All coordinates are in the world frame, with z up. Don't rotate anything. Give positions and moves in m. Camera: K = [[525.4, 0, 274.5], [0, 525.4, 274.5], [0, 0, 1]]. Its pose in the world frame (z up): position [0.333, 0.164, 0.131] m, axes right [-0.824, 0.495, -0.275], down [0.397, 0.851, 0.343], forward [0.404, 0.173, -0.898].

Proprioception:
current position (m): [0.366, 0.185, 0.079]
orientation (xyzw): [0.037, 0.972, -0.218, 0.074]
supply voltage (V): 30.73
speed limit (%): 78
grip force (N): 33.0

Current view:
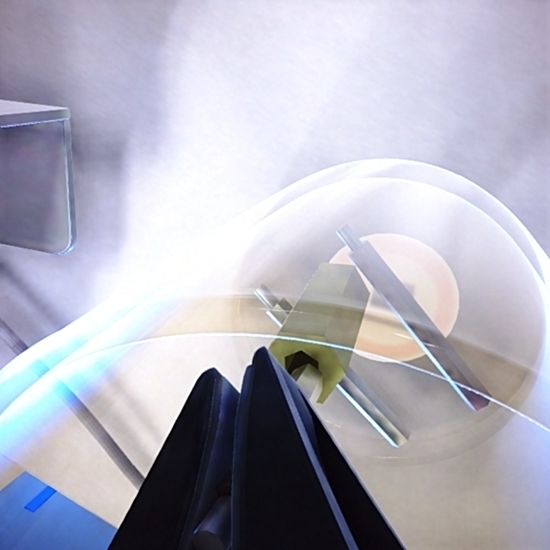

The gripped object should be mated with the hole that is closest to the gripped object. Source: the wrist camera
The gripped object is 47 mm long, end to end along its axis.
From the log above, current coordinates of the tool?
[0.366, 0.185, 0.079]
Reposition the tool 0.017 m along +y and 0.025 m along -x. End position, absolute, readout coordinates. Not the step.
[0.341, 0.202, 0.079]
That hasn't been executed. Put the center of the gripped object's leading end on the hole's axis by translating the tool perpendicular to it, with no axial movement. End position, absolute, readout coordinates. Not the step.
[0.367, 0.183, 0.079]
